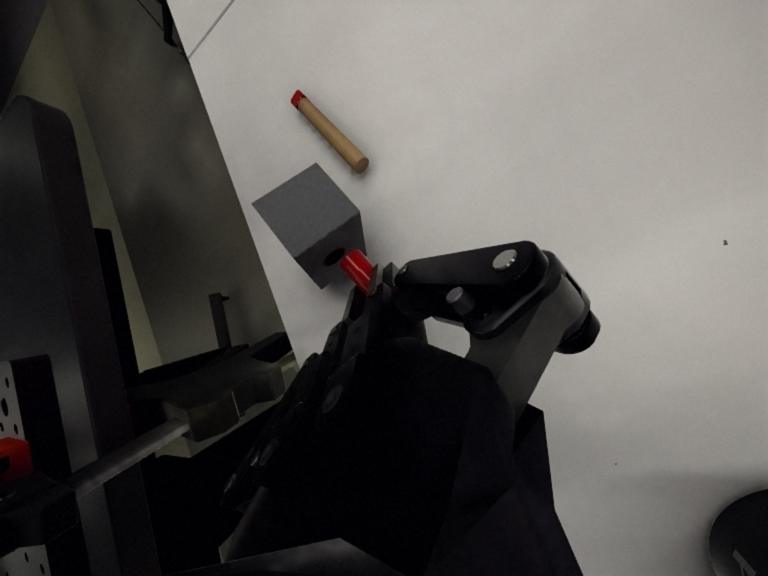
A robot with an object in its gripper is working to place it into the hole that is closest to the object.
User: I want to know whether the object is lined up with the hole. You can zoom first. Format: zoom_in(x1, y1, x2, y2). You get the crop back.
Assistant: zoom_in(300, 190, 400, 290)
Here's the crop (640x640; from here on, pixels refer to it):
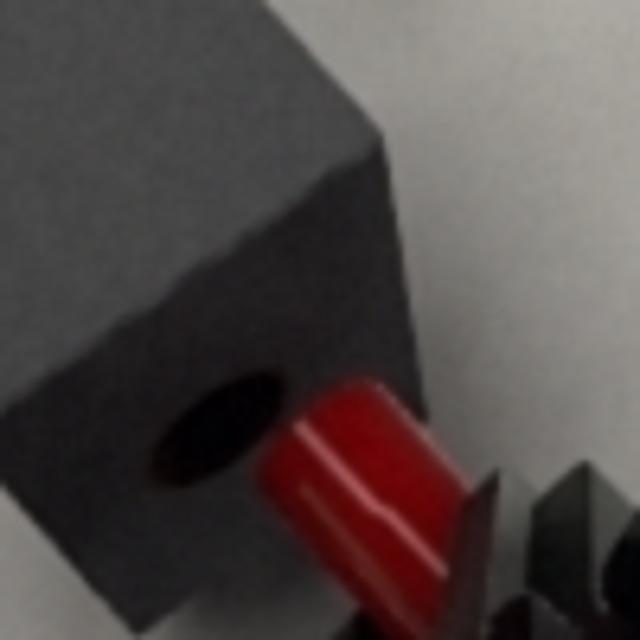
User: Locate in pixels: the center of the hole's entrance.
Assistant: (218, 431)
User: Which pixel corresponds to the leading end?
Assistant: (319, 434)
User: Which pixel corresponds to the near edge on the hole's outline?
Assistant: (193, 404)
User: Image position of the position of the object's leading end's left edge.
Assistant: (257, 486)
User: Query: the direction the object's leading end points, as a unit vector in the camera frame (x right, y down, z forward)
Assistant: [-0.64, -0.75, 0.16]
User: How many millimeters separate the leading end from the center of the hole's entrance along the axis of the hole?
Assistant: 8.0 mm
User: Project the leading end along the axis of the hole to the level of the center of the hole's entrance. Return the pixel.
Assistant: (269, 375)
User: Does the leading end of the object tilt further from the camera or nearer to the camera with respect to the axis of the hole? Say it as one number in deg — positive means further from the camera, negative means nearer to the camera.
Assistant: -3
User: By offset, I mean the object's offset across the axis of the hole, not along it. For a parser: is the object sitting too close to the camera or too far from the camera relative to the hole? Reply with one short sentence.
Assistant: It is too close to the camera.
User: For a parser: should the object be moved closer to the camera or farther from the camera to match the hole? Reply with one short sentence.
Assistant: It should be moved farther from the camera.
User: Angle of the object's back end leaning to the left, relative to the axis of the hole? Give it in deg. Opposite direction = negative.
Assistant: -1
